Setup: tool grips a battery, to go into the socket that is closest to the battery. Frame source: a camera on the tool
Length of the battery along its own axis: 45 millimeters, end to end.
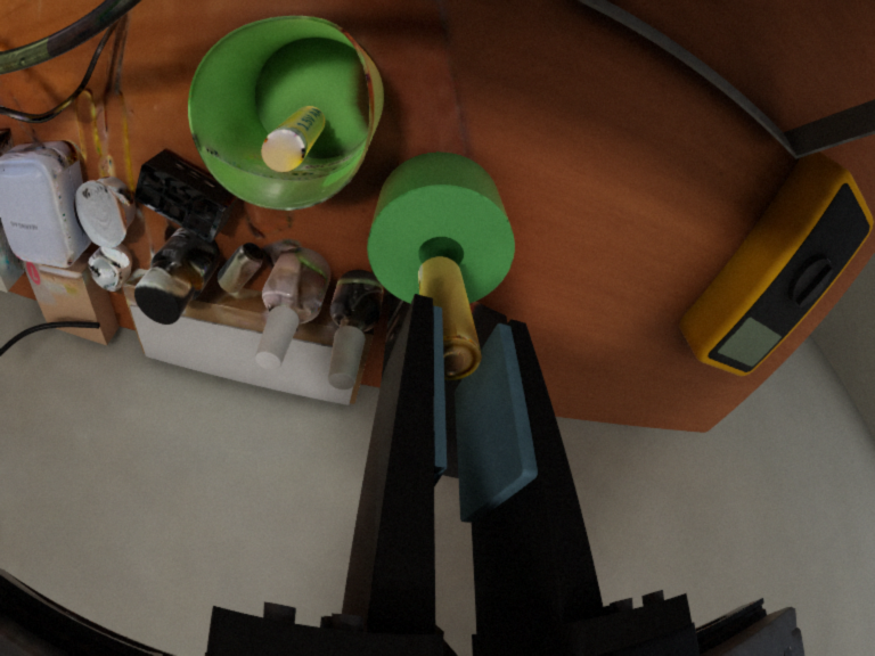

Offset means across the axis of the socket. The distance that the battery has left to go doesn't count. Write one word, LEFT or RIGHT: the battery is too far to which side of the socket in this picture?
LEFT

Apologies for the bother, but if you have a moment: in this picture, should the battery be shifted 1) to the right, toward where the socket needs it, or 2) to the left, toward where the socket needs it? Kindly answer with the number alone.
1

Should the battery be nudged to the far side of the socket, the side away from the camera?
Yes

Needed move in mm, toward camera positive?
-4 mm

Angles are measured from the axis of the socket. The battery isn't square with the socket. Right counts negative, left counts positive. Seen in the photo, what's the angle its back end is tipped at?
-3°

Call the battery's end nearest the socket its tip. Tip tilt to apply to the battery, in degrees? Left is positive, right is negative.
-3°

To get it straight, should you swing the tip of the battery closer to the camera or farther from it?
closer

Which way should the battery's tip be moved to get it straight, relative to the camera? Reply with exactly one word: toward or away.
toward
